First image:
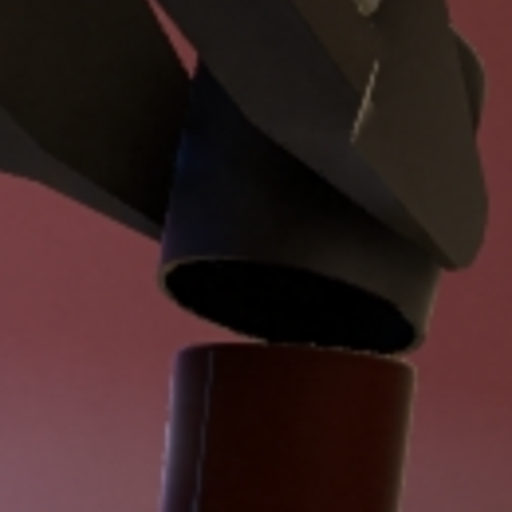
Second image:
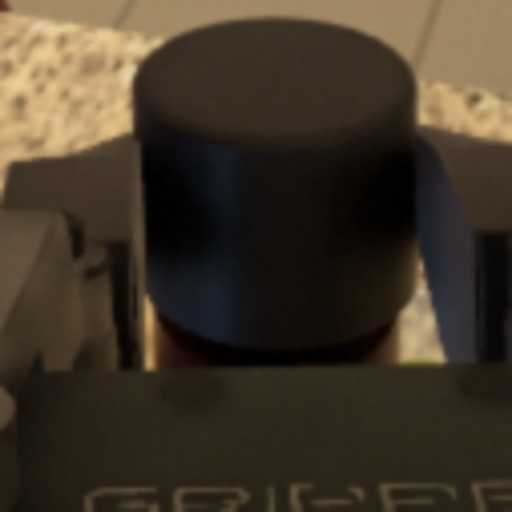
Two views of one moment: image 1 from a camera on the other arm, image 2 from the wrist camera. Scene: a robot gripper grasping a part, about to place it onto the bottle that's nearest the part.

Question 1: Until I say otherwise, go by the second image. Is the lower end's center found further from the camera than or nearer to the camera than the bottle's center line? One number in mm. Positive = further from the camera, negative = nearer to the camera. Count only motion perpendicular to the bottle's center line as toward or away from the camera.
-2
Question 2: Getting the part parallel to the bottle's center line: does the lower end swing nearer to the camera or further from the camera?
Further
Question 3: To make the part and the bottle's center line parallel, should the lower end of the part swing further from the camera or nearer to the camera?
Further
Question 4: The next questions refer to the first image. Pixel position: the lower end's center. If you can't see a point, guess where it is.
(290, 311)
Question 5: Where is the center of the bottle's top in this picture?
(295, 357)
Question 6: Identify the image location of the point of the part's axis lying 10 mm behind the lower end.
(312, 207)
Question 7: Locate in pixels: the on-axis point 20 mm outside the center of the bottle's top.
(318, 140)
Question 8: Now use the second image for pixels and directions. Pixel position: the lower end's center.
(278, 269)
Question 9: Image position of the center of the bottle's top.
(275, 285)
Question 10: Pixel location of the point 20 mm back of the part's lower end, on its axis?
(273, 106)
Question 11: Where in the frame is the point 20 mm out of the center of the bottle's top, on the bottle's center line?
(271, 145)
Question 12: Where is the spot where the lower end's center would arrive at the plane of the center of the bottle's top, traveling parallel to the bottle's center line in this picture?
(278, 297)
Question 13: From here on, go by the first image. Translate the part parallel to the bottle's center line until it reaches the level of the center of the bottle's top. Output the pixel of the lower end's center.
(285, 355)
